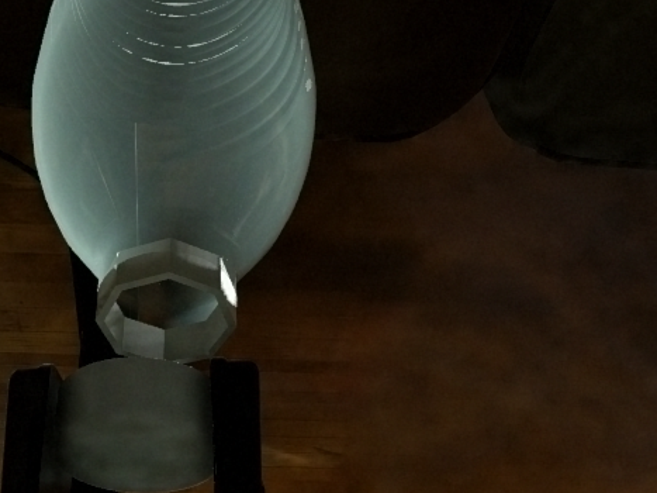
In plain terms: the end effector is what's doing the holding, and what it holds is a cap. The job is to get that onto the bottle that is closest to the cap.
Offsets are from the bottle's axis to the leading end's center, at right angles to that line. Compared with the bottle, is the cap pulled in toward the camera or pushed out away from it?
Pushed out

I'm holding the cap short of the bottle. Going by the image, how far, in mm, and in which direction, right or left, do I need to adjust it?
3.9 mm, right

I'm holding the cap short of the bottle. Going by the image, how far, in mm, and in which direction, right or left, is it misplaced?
3.9 mm, left

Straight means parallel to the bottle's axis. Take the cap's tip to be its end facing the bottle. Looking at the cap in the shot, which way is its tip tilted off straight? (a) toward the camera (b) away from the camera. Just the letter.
a

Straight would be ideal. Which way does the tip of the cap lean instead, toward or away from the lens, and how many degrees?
Toward the lens, 7°
